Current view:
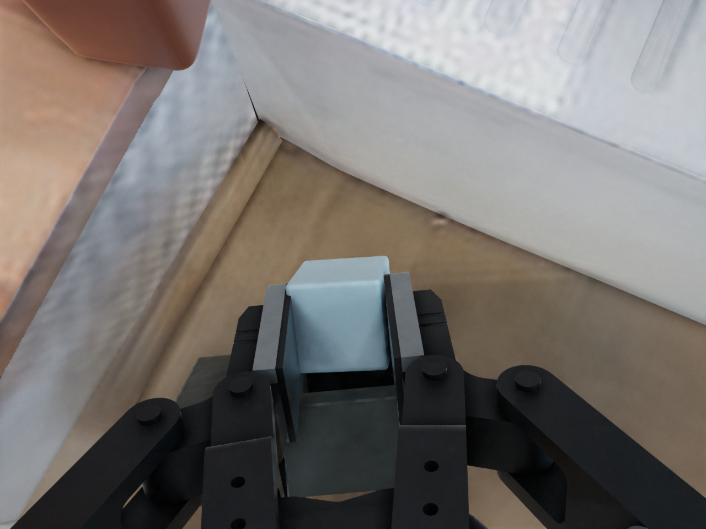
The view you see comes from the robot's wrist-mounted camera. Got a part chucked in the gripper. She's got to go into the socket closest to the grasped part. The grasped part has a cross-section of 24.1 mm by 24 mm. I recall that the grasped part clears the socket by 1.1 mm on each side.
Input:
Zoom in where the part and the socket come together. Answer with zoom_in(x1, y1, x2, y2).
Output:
zoom_in(250, 210, 460, 420)
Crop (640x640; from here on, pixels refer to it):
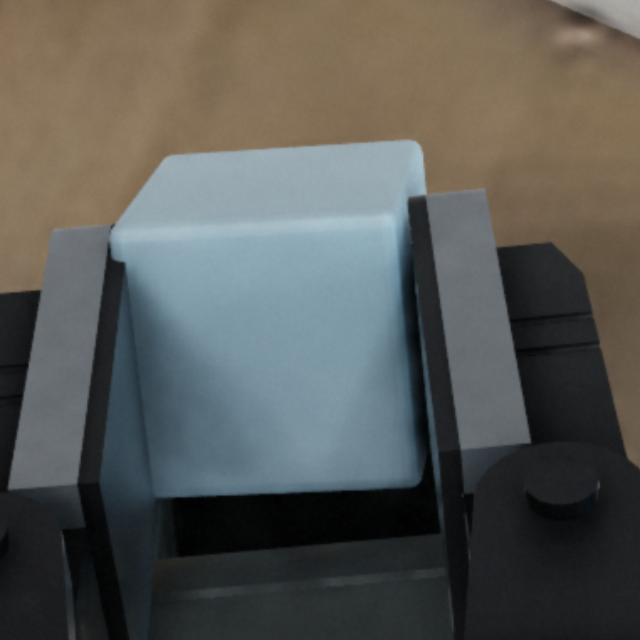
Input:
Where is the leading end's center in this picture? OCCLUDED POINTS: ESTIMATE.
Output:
(299, 442)
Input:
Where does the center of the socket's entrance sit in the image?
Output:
(301, 486)
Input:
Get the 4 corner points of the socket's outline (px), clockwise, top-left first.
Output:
(165, 446), (438, 421), (455, 532), (146, 560)
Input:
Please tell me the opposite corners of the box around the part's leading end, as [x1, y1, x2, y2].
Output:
[139, 387, 445, 503]
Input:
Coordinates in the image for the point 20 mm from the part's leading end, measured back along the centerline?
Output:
(276, 226)
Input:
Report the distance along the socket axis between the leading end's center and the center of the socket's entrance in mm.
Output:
5 mm
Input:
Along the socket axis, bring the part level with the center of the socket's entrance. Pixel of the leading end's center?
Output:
(305, 500)
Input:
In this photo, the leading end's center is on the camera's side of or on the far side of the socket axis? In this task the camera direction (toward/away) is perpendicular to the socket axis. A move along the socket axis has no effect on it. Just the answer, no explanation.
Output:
Camera's side
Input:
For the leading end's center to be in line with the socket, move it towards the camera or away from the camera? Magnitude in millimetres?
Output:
Away, 3 mm
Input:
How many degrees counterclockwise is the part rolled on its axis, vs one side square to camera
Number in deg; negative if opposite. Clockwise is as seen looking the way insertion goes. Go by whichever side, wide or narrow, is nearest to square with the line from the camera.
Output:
-10
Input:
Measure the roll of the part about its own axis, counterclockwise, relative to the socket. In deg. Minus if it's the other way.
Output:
-8
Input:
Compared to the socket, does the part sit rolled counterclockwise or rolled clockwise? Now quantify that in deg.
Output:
Clockwise, 8°
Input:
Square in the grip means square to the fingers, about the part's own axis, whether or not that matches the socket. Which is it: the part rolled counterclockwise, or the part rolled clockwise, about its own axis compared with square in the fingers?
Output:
Clockwise
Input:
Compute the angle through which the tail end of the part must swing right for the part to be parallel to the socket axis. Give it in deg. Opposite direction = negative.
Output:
0
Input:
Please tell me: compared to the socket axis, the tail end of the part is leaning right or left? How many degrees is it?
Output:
0°
